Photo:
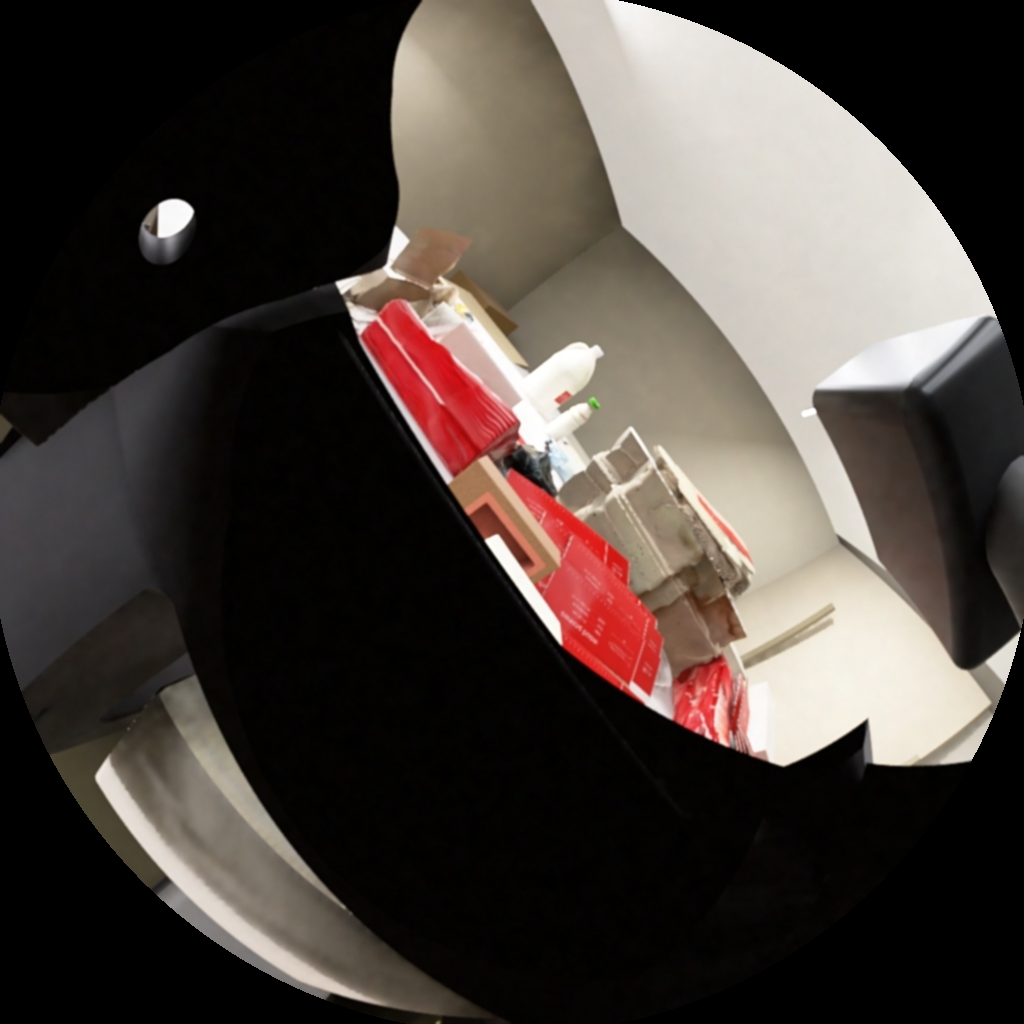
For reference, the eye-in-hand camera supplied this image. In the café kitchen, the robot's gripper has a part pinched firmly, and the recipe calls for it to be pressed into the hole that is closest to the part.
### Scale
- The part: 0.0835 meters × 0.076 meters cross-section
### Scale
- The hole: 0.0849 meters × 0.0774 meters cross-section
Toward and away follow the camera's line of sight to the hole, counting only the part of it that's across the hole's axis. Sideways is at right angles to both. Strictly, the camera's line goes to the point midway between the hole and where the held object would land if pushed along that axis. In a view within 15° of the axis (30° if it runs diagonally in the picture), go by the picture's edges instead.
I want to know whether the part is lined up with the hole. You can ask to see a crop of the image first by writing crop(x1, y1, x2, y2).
crop(360, 420, 640, 700)
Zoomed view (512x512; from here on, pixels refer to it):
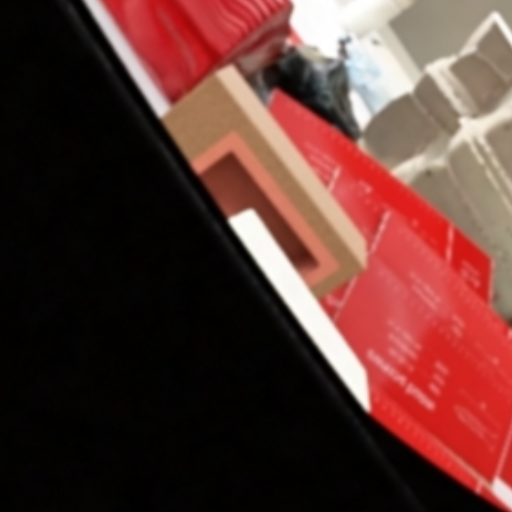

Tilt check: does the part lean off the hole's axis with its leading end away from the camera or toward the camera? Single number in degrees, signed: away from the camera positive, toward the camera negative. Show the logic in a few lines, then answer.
Leading end at (219, 351)
10 mm back along its center line: (214, 358)
If it were straight, that would be at (214, 364)
The difference has a component of 5.0 px toward the camera
At about 2.25 px/mm, that's 5.0 / 2.25 = 2.2 mm
Its rear end leans asin(2.2 / 10) = 13° that way, so its leading end points away from the camera
=> 13

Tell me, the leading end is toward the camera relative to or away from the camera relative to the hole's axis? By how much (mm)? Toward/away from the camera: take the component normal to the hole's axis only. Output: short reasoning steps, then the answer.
Leading end at (219, 351), hole at (215, 251)
Gap along the axis ≈ 106.8 mm
Pushed straight in, it lands at (258, 252)
Its miss has a component of 18.9 px toward the camera
Scale that way ≈ 1.72 px/mm
Offset = 18.9 / 1.72 = 11.0 mm
=> toward, 11.0 mm

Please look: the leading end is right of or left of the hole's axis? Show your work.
Leading end at (219, 351), hole at (215, 251)
Gap along the axis ≈ 106.8 mm
Pushed straight in, it lands at (258, 252)
Its miss has a component of 39.7 px right
Scale that way ≈ 1.87 px/mm
Offset = 39.7 / 1.87 = 21.2 mm
=> right

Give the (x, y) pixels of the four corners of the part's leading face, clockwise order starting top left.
(82, 324), (251, 208), (366, 373), (191, 476)

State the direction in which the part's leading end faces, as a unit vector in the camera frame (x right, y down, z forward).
[0.09, 0.00, 1.00]

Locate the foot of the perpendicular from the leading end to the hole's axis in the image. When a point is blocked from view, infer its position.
(159, 348)
